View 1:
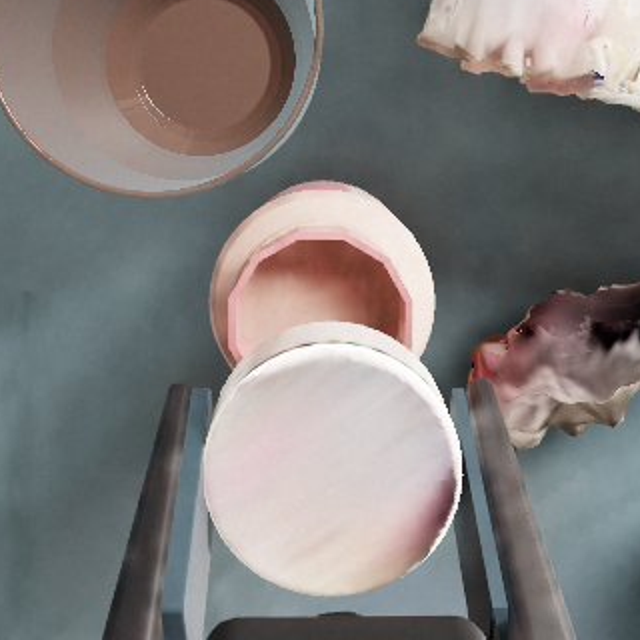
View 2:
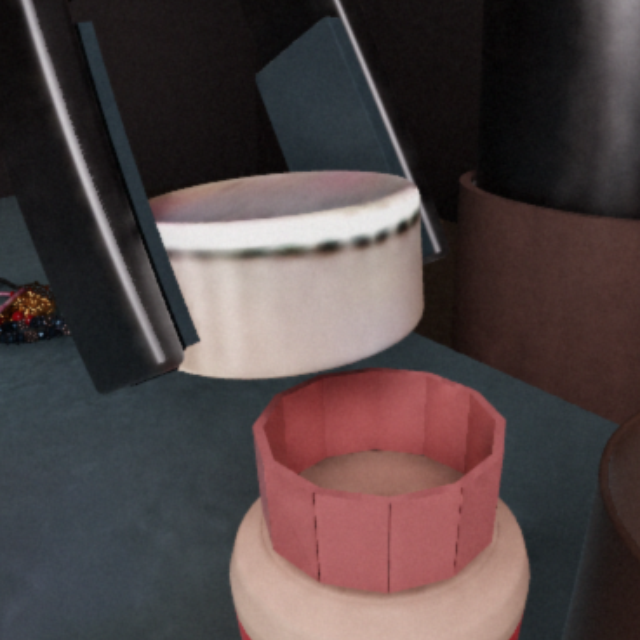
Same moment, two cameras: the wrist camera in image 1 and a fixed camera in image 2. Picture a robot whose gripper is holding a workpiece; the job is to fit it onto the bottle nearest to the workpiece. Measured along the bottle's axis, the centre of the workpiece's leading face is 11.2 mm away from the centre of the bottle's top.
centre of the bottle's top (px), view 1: (320, 323)
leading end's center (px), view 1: (330, 433)
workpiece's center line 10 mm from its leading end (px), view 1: (331, 455)
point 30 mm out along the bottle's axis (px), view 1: (318, 357)
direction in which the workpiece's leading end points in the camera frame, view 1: [0.00, -0.13, 0.99]
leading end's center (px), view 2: (282, 320)
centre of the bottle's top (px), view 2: (380, 424)
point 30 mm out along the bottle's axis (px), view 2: (382, 210)
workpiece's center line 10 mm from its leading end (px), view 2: (275, 254)
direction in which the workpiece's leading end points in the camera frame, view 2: [0.05, 0.93, 0.36]
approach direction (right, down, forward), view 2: [-0.02, 0.92, 0.38]
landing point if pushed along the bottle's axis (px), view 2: (286, 388)
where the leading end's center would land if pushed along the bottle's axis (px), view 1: (330, 416)

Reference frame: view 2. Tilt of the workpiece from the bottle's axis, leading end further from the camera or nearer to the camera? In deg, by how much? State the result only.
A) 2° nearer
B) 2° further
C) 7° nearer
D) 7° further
A

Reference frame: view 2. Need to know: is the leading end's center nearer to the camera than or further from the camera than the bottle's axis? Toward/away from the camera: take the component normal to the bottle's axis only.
further

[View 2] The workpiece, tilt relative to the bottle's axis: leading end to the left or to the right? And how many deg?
4° right

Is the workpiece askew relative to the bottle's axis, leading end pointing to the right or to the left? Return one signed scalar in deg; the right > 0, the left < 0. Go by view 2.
4
